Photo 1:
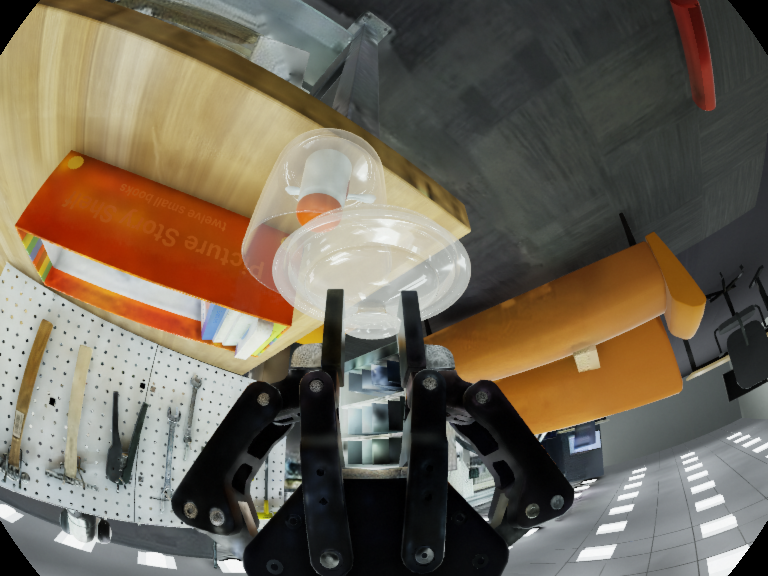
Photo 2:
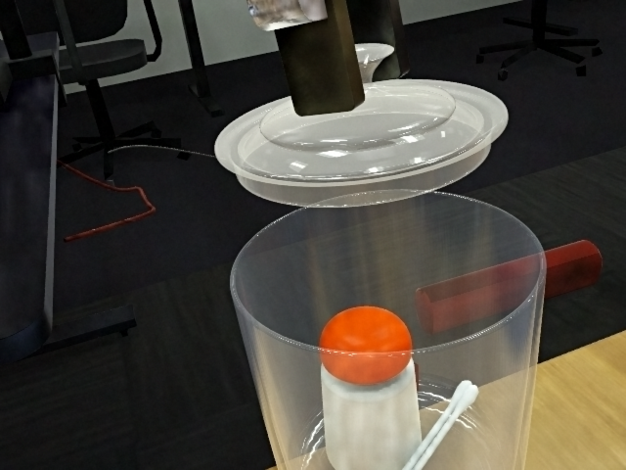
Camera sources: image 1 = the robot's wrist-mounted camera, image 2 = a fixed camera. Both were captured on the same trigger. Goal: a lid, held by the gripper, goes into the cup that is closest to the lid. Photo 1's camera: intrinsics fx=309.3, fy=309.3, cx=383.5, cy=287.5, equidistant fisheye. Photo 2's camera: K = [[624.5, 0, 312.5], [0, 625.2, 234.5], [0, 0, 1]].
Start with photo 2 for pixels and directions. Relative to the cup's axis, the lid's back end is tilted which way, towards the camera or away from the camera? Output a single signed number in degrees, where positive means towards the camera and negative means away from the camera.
-0.8
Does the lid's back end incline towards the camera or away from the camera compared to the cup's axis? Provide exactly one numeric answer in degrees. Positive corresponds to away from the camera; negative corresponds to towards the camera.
+0.8
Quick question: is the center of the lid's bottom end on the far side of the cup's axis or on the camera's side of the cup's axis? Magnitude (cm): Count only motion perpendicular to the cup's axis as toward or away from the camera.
far side, 3.91 cm
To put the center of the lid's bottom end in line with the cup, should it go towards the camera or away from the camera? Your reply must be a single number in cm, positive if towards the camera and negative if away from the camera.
+3.91
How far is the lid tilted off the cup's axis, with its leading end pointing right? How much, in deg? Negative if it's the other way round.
+1.0
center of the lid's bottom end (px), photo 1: [371, 267]
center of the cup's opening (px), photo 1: [315, 265]
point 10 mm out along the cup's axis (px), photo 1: [313, 279]
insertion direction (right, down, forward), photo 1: [-0.02, -0.85, 0.53]
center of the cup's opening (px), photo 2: [382, 255]
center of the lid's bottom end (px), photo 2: [360, 152]
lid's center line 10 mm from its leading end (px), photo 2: [357, 123]
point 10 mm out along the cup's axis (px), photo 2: [379, 225]
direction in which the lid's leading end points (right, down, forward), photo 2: [0.14, 0.88, 0.46]
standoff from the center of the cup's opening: 1.68 cm
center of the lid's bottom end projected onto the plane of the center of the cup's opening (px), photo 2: [364, 198]
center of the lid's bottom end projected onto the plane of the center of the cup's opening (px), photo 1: [371, 240]
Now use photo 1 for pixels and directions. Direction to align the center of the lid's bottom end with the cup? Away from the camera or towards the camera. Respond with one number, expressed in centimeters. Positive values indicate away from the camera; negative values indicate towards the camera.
+2.55
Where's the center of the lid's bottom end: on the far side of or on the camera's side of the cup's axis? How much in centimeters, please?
camera's side, 2.55 cm
